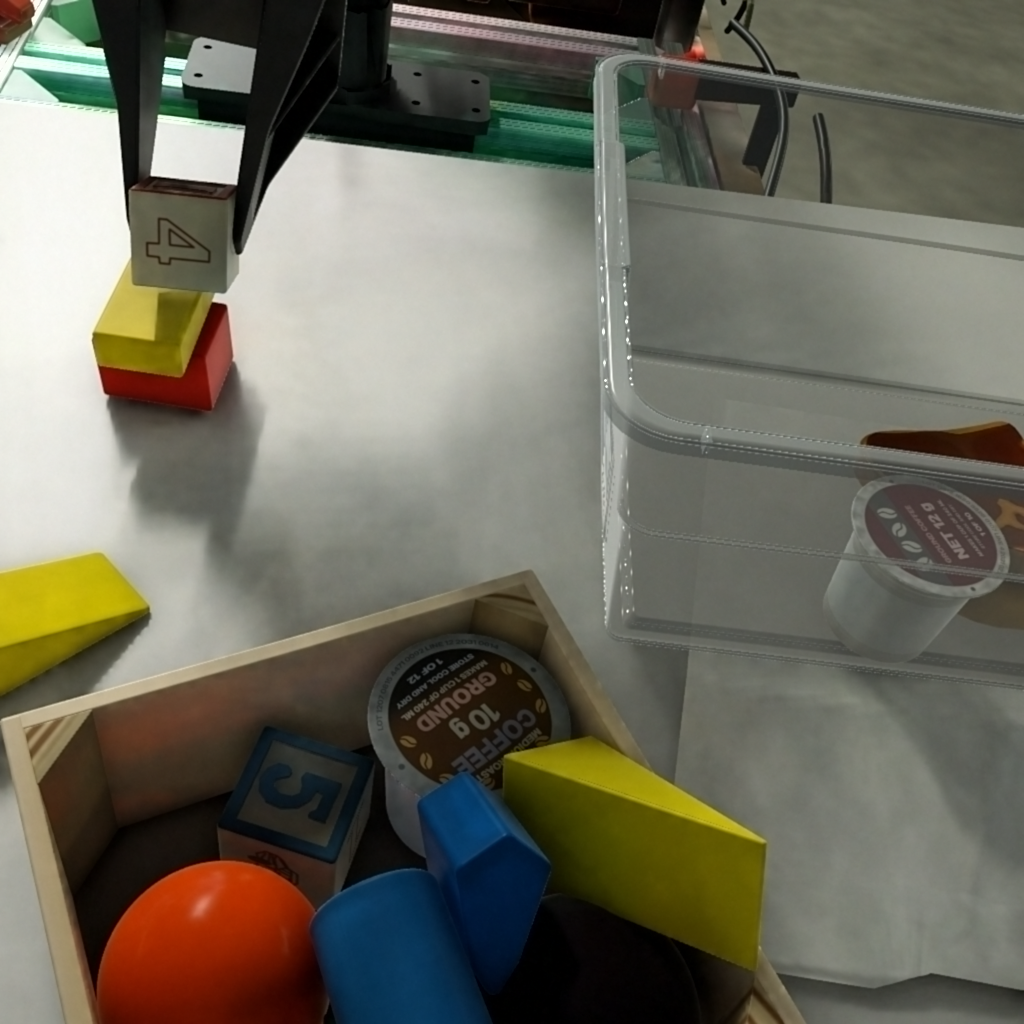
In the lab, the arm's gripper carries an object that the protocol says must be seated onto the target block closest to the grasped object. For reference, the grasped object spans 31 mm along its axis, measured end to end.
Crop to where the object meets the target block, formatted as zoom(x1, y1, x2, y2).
zoom(30, 160, 370, 500)
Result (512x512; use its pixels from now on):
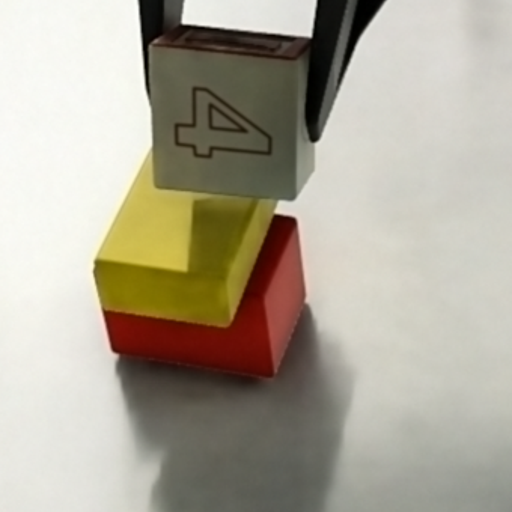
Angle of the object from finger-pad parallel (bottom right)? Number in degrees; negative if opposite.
5
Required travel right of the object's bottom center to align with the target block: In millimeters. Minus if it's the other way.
-9
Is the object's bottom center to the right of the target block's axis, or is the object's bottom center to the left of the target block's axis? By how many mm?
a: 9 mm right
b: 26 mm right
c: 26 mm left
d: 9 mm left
a
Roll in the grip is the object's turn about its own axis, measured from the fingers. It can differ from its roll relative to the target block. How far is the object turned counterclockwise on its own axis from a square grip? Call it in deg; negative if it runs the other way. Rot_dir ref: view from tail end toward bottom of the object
-1
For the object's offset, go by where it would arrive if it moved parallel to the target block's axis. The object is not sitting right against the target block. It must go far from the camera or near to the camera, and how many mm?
Far from the camera, by 13 mm.
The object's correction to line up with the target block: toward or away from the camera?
Away
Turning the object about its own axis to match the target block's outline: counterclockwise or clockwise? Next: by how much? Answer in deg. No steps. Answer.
5° clockwise
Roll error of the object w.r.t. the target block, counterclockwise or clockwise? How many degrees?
5° counterclockwise
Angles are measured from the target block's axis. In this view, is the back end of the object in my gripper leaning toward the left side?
No
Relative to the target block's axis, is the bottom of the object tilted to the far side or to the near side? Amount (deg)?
22° to the near side
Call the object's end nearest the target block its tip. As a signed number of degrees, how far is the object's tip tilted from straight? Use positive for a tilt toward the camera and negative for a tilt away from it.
+22°
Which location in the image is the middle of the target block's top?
[196, 186]
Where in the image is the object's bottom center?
[237, 180]
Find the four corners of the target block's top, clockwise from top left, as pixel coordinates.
[168, 105], [289, 123], [226, 277], [91, 257]
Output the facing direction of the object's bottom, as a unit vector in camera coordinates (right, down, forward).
[-0.12, 0.90, 0.41]
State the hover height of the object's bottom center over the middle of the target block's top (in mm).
11
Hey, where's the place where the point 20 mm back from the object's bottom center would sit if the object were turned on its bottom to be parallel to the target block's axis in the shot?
[230, 103]
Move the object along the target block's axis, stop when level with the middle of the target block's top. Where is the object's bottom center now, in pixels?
[240, 220]
